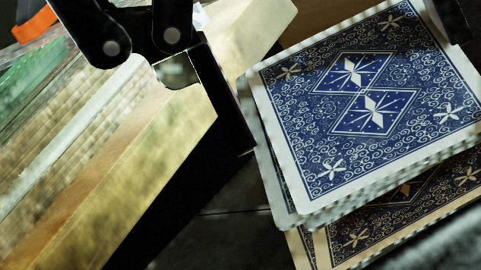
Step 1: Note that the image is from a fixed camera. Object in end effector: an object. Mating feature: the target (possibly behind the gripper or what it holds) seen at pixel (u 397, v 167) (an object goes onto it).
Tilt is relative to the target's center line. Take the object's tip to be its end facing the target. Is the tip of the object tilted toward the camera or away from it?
away

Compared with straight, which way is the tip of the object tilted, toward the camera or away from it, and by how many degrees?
Away from the camera, 13°

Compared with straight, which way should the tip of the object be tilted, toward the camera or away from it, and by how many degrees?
Toward the camera, 13°

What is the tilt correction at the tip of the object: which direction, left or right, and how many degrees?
Right, 5°

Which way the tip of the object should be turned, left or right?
It should be turned to the right.

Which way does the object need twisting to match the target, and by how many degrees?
Clockwise, 5°

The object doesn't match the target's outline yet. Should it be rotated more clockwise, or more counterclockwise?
It should be rotated more clockwise.

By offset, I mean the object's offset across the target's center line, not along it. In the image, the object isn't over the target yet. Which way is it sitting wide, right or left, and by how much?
Left, 1.5 mm

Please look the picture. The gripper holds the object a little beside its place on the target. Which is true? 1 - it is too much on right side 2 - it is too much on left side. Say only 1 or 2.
2

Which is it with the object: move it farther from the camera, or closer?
Move it closer to the camera, 4.3 mm.

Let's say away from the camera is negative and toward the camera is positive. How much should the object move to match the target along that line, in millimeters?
+4.3 mm
